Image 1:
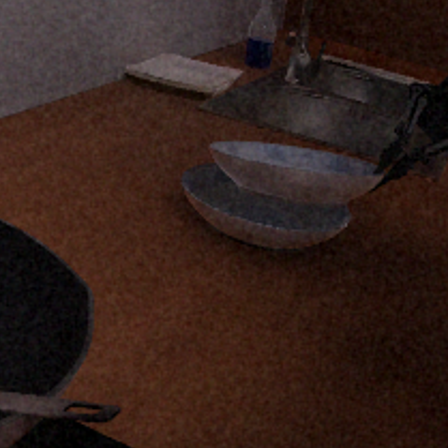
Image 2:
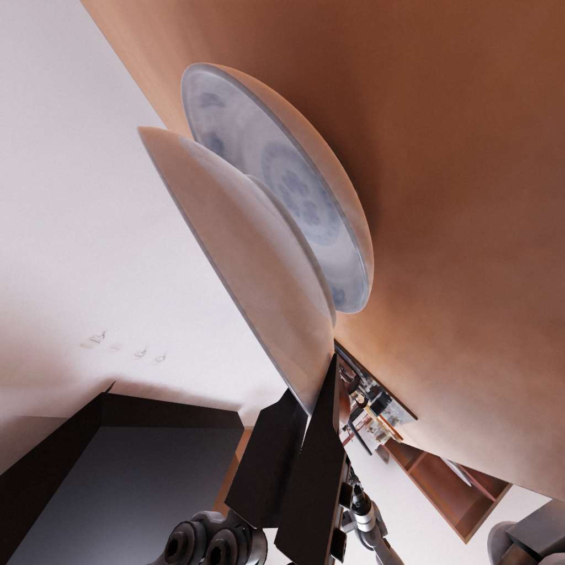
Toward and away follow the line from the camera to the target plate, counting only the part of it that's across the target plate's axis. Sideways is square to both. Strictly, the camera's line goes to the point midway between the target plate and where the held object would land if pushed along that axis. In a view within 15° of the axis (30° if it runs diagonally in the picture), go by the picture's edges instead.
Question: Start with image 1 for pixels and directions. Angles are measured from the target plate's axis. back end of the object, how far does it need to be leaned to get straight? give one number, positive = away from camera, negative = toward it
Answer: -8.7°

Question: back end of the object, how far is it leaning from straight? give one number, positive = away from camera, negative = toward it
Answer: +8.7°

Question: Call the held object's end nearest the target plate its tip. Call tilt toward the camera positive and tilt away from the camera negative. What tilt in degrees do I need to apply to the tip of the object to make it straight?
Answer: -8.7°

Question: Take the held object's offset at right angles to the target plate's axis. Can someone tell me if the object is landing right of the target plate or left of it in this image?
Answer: It's landing right of it.

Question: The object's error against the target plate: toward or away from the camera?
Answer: Toward

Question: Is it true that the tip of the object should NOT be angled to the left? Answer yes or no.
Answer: no

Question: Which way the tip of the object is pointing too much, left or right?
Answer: It points too much to the right.
